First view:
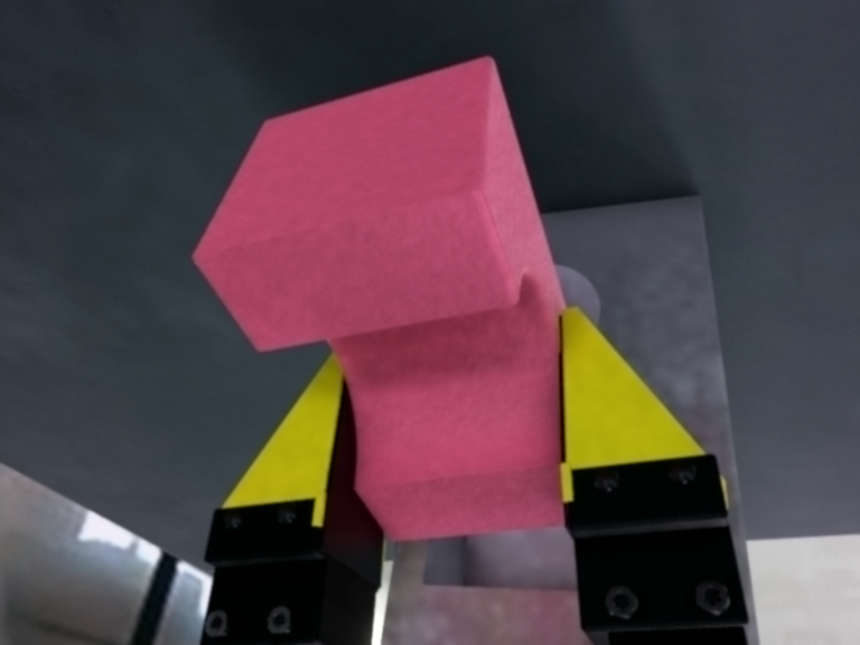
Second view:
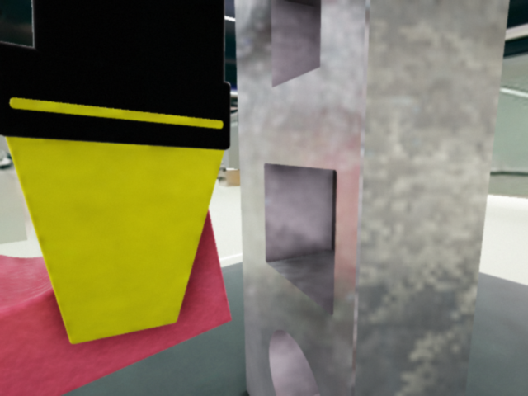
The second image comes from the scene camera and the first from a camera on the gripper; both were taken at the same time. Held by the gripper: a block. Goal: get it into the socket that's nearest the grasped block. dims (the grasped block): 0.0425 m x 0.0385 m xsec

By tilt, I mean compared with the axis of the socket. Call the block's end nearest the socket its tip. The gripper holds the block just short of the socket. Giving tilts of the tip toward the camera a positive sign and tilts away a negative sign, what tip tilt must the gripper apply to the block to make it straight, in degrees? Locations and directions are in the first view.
-8.3°

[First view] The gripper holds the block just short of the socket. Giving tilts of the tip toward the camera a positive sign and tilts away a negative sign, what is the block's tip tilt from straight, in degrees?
+8.3°

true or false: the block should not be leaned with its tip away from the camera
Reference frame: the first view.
false

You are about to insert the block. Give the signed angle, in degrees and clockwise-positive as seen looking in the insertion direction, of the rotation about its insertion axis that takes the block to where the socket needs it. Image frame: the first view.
+4.5°

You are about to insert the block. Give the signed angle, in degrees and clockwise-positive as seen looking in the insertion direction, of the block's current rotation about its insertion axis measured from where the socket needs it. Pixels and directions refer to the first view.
-4.5°

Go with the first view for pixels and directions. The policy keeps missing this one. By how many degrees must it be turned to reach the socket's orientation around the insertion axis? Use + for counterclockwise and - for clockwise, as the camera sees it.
-4.5°

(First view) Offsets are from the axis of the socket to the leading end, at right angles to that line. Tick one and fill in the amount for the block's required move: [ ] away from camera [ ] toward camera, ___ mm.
Away from camera, 2.8 mm

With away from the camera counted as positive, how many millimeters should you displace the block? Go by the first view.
2.8 mm

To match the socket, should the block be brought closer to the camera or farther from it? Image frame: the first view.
Farther
